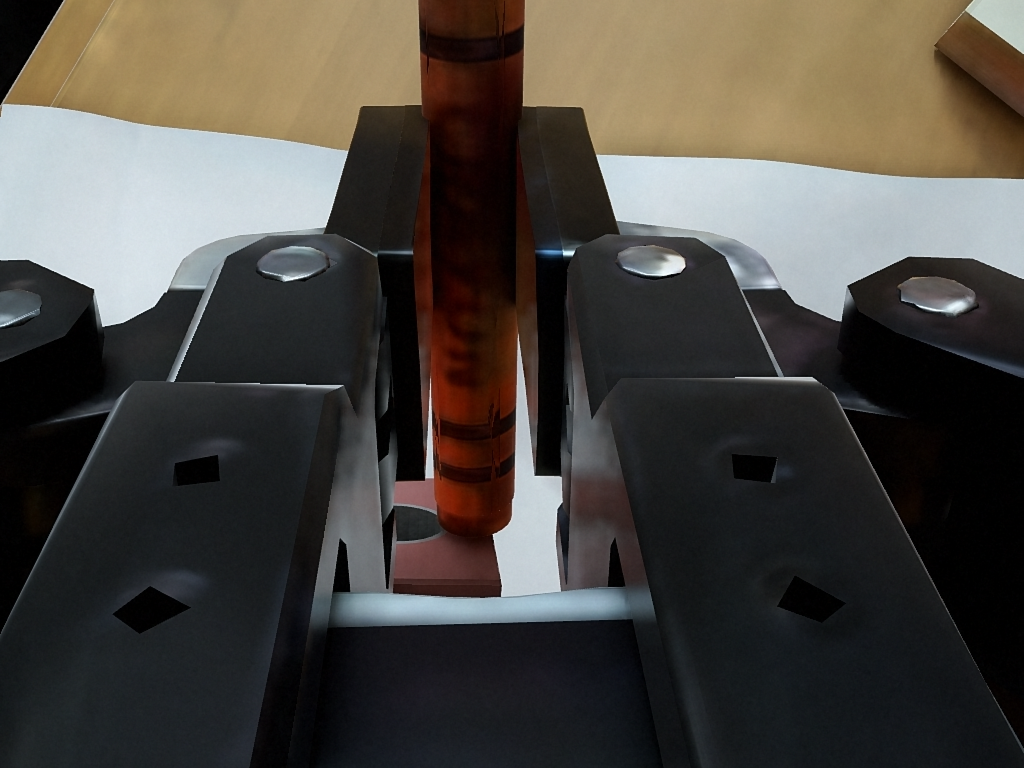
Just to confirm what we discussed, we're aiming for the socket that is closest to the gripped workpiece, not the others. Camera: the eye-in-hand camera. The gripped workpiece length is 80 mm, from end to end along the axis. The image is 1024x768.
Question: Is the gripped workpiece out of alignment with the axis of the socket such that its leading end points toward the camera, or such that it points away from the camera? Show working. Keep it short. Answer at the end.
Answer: If it were straight, the gripped workpiece would be seen about 64° from end-on
It's seen about 48° from end-on
Its rear end leans 64 - 48 = 16° toward the camera, so its leading end points away from the camera
Answer: Away
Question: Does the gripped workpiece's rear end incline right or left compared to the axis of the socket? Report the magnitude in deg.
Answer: 4 deg left
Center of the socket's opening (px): (395, 522)
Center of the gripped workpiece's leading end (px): (474, 519)
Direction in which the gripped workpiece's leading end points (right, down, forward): [-0.01, 0.81, 0.58]
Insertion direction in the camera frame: [-0.07, 0.95, 0.32]
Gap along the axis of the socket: 1.0 mm
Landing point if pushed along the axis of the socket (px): (474, 526)
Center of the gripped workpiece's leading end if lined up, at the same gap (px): (396, 515)
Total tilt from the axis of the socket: 17 deg
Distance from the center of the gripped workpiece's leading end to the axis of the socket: 10.0 mm
